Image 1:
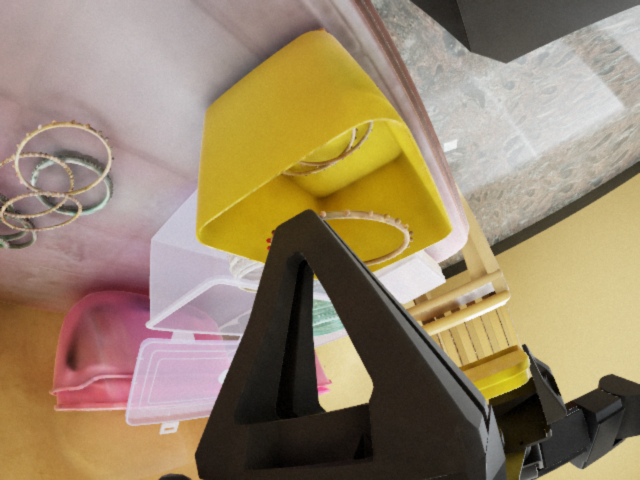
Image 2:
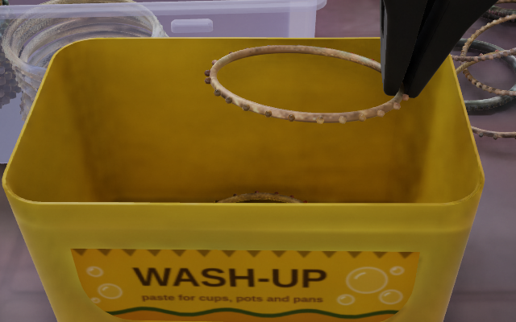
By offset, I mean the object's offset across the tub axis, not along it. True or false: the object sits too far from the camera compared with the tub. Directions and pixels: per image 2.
True
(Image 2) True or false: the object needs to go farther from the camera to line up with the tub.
False
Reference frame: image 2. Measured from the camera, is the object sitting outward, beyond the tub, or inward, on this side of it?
Outward
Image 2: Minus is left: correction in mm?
-18 mm
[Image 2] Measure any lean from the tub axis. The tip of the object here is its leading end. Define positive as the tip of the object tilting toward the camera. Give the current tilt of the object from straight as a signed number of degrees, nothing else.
13
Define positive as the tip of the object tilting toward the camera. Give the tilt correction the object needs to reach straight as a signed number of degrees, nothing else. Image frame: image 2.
-13
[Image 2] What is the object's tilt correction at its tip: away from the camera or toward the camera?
The tip needs 13° away from the camera.
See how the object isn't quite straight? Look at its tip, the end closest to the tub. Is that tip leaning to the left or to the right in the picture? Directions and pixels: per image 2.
Left
